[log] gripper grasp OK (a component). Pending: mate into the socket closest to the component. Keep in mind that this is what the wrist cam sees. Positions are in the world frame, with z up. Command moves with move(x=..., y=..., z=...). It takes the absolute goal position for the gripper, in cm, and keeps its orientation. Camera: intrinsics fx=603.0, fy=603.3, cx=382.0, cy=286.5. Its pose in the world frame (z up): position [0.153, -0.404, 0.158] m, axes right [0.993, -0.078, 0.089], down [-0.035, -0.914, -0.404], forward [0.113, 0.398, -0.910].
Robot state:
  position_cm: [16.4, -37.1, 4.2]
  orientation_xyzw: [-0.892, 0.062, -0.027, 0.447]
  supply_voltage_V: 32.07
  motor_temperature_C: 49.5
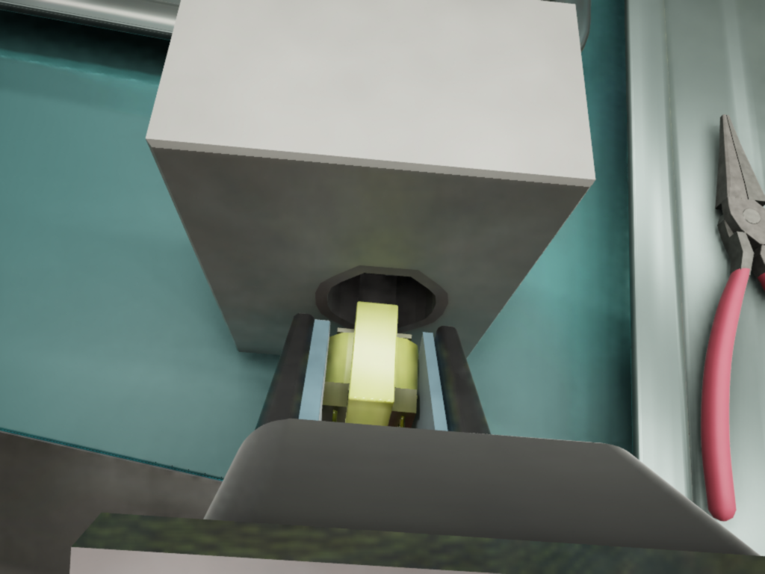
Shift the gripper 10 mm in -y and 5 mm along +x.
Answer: move(x=16.9, y=-38.1, z=4.2)
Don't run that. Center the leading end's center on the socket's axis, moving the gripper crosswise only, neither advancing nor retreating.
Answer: move(x=16.5, y=-37.1, z=4.5)
